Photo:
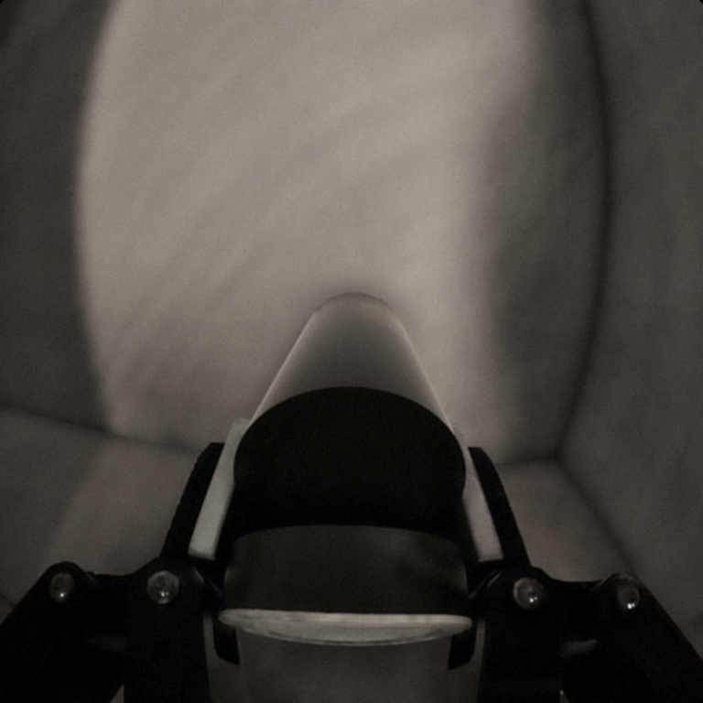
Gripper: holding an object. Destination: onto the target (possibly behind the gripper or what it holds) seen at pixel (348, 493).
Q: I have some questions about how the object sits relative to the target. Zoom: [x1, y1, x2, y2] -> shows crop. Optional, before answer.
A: [120, 270, 540, 690]
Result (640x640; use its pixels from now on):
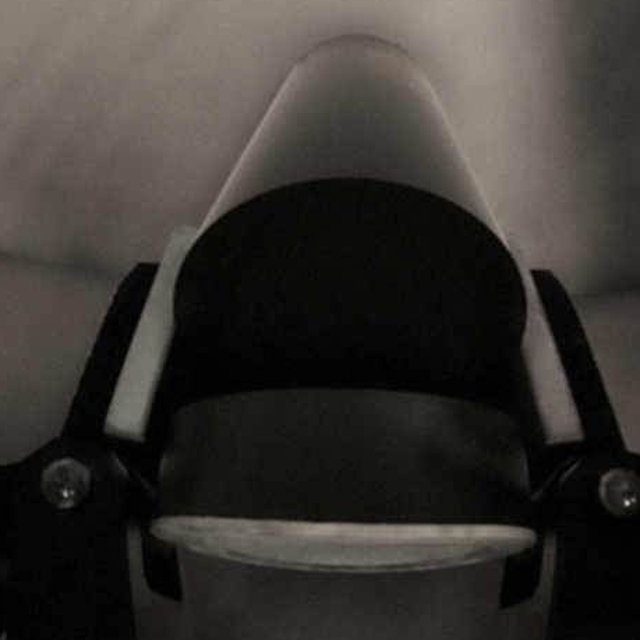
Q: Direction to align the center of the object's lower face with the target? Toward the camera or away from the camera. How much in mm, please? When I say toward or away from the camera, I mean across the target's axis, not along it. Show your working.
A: Leading end at [344, 456], target at [347, 339]
Gap along the axis ≈ 7.4 mm
Pushed straight on, it lands at [346, 410]
Its miss has a component of 70.6 px away from the camera
Scale that way ≈ 5.55 px/mm
Offset = 70.6 / 5.55 = 12.7 mm
Final answer: toward, 12.7 mm
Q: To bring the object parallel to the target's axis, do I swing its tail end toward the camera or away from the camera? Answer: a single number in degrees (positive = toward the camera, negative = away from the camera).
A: 18
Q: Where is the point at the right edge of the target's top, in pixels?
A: [523, 340]
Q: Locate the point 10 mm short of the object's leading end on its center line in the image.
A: [341, 535]
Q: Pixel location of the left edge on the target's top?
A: [172, 323]
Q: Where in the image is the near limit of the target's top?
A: [355, 175]
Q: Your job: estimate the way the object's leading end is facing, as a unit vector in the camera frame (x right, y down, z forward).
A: [0.02, -0.59, 0.80]
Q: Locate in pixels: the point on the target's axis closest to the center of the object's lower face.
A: [345, 386]
